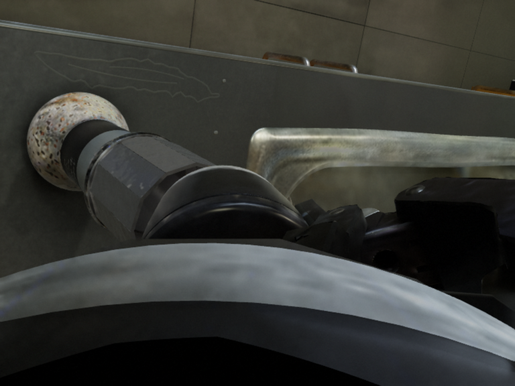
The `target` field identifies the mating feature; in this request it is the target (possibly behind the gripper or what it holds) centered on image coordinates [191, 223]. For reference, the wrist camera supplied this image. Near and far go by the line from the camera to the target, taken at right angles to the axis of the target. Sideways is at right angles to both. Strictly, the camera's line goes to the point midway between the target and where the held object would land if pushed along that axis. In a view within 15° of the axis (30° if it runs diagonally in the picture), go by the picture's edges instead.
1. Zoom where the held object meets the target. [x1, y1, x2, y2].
[0, 60, 290, 350]
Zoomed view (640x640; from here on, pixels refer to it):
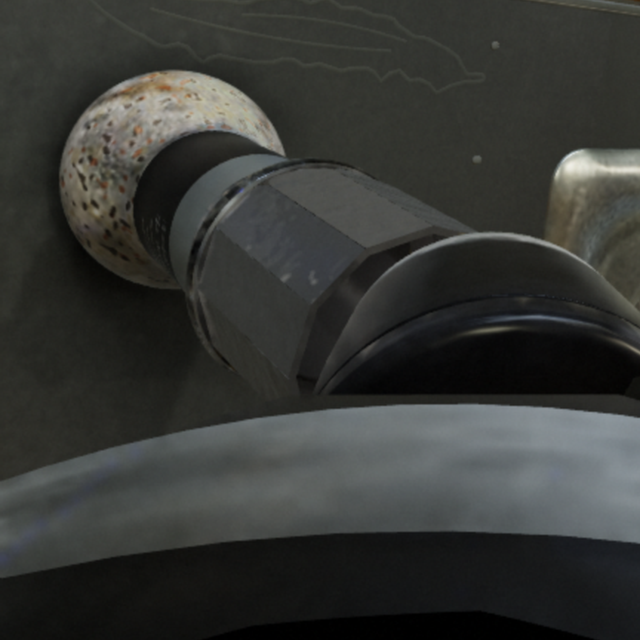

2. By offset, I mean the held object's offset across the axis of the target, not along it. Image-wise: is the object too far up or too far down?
Too far up

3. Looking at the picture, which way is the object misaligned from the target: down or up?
Up

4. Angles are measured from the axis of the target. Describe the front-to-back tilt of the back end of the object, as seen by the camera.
Leaning toward the camera

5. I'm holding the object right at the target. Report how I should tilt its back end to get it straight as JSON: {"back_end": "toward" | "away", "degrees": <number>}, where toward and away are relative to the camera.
{"back_end": "away", "degrees": 22}

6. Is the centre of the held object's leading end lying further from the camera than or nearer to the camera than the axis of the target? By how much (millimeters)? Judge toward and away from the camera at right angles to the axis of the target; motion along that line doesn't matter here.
1.3 mm further

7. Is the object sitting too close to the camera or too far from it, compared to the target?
Too far

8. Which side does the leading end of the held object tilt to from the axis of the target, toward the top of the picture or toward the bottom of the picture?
Up

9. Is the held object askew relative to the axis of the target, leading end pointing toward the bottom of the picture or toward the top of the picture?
Up
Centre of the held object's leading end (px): (490, 373)
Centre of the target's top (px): (422, 360)
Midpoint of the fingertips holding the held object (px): (510, 441)
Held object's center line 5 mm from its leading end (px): (492, 386)
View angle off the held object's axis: 24°
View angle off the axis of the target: 36°
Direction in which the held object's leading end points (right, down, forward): [-0.12, -0.33, 0.93]
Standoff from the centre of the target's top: 16.2 mm
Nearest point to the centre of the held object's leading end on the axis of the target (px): (467, 394)
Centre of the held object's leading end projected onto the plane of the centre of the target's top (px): (443, 340)
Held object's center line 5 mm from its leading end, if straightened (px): (506, 385)
